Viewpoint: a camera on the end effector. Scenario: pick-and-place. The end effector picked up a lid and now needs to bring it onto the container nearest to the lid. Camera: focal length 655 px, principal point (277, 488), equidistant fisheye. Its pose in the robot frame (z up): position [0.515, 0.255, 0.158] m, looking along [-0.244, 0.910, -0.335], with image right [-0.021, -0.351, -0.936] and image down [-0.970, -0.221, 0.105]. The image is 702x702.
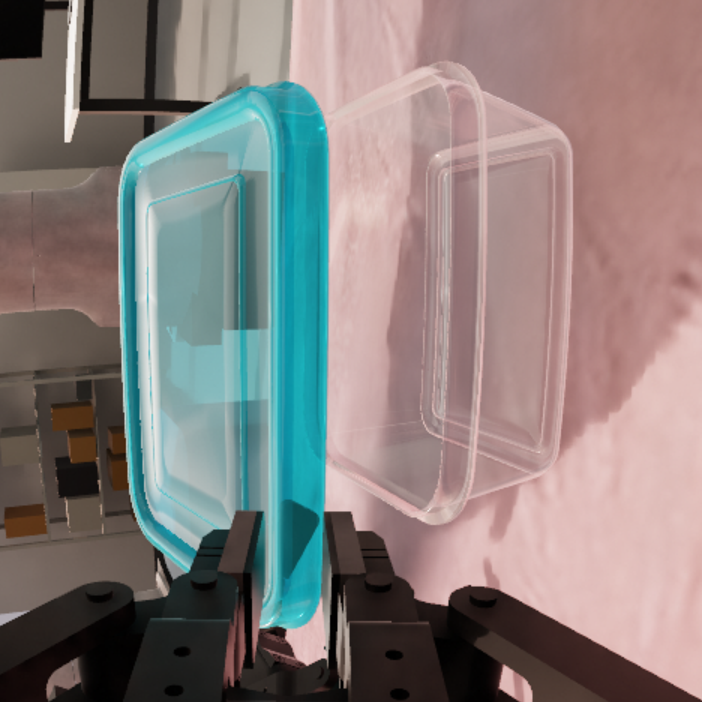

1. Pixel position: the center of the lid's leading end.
(213, 354)
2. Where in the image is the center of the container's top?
(363, 290)
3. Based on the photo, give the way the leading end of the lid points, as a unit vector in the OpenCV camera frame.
[0.84, -0.17, 0.52]
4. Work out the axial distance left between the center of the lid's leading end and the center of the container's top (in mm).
51 mm
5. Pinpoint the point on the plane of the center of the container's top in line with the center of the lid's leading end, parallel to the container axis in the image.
(368, 349)
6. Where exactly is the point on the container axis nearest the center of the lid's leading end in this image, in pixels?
(209, 289)
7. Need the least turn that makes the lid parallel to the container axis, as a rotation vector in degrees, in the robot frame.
[-13, 1, 0]
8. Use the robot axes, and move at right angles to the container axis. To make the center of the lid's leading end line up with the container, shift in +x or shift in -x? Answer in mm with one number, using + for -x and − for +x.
-19
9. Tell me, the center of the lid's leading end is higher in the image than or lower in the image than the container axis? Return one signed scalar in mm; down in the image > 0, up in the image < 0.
19
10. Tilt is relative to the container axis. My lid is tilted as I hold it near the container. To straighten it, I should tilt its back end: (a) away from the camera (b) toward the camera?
a
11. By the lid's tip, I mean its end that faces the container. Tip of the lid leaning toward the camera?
No
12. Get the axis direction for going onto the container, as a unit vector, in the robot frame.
[0.00, 0.00, -1.00]
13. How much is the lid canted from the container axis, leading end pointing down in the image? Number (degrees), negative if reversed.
-0.9
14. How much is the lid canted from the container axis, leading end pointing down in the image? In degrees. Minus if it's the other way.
-0.9
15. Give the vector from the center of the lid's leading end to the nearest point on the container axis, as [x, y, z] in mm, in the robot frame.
[19.5, 2.6, 0.0]
